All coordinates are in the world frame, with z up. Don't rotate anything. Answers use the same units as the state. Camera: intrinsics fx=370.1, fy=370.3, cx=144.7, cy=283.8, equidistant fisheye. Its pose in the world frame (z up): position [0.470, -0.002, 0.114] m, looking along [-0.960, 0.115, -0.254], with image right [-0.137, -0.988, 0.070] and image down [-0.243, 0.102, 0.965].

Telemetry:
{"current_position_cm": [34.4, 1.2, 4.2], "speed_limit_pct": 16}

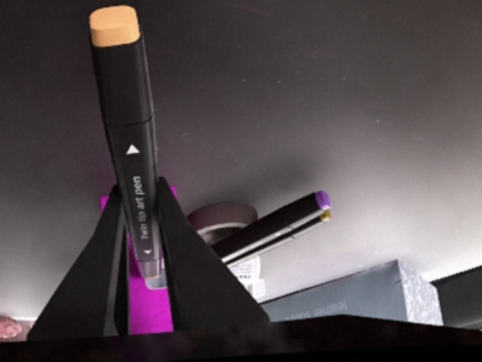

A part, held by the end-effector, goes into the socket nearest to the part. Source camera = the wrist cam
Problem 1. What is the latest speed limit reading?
16%
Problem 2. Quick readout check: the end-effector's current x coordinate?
34.4
